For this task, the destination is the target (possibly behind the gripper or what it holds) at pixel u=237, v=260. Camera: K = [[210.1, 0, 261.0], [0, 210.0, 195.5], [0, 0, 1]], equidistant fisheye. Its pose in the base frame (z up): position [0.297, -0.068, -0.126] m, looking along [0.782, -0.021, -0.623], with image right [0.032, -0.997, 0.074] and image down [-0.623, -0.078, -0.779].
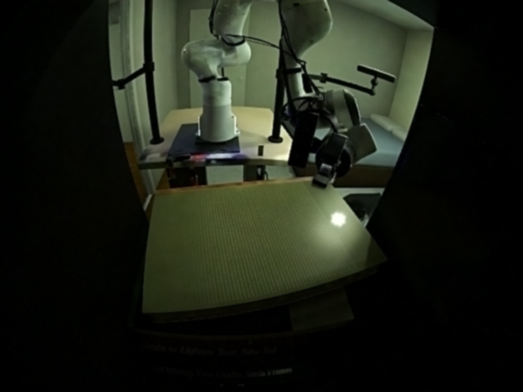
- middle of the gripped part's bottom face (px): (259, 240)
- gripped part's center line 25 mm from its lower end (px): (261, 225)
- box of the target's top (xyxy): [126, 207, 354, 326]
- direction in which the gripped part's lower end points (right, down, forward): [-0.09, 0.77, 0.63]
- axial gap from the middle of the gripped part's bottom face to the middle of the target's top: 16.1 mm
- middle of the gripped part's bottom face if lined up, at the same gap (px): (237, 252)
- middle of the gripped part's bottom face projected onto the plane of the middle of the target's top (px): (258, 248)
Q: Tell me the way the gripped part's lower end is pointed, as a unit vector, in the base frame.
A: [0.00, 0.01, -1.00]
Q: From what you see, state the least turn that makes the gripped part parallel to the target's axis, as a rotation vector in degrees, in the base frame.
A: [-1, 0, 0]
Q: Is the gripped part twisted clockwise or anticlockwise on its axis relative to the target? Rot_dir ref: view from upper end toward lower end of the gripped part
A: anticlockwise
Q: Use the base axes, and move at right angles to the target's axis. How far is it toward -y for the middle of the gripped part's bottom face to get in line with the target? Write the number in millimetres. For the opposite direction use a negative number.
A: -23.8
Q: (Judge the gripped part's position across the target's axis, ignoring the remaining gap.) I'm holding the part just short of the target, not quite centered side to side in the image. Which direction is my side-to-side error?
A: Rightward.
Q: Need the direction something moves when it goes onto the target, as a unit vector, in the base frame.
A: [0.00, 0.00, -1.00]
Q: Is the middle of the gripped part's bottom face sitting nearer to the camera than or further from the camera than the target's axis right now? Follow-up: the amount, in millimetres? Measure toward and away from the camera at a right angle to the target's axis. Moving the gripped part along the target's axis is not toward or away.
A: further, 19.1 mm
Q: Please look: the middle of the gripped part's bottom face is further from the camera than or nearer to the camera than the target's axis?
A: further
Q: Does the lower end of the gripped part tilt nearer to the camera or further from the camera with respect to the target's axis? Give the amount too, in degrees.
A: 0°
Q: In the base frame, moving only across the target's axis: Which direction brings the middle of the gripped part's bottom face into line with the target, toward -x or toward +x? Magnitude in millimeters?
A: -x, 19.9 mm
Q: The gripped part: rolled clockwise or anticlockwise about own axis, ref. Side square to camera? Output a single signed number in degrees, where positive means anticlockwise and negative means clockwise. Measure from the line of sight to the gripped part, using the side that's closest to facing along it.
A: +21
